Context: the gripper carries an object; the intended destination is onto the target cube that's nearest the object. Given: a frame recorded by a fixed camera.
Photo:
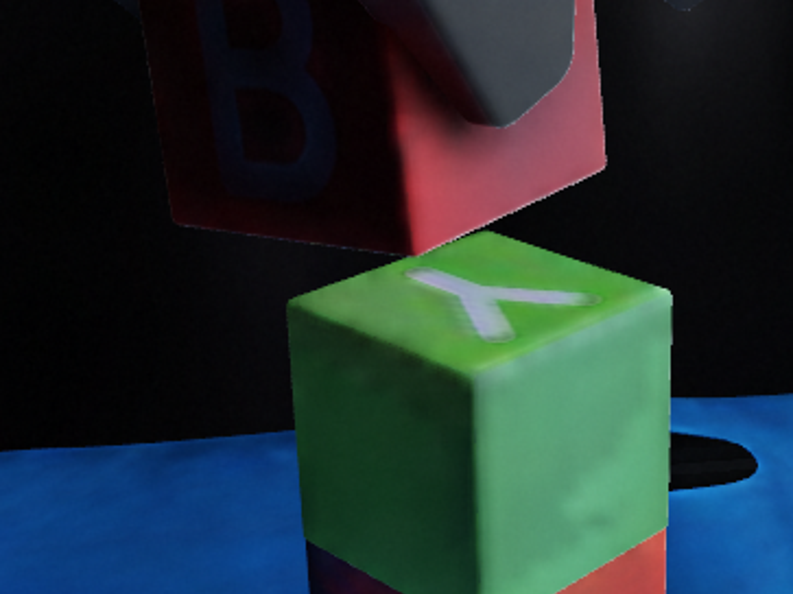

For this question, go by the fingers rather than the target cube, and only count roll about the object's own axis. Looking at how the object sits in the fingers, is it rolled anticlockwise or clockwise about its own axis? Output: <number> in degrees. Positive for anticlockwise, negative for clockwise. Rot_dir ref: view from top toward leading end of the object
8
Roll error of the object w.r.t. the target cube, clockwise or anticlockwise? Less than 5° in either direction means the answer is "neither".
anticlockwise
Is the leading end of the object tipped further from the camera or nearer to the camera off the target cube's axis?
nearer
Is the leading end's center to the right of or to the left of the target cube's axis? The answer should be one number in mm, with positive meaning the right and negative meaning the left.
-8.1
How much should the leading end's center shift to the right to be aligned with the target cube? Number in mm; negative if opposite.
8.1
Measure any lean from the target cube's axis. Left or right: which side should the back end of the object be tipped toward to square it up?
Right
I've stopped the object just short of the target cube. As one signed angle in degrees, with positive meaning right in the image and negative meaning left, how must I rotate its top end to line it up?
4°
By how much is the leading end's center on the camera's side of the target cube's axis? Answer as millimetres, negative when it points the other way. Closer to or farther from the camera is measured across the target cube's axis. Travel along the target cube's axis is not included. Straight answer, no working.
14.4
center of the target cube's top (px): (480, 294)
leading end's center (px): (394, 197)
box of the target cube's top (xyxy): [282, 227, 675, 377]
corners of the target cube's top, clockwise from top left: (282, 298), (483, 227), (675, 289), (475, 377)
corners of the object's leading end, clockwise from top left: (169, 226), (378, 148), (610, 170), (415, 261)
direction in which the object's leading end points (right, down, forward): [0.08, 0.96, 0.29]
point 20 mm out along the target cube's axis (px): (474, 113)
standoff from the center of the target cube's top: 16.1 mm
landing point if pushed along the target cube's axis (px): (402, 353)
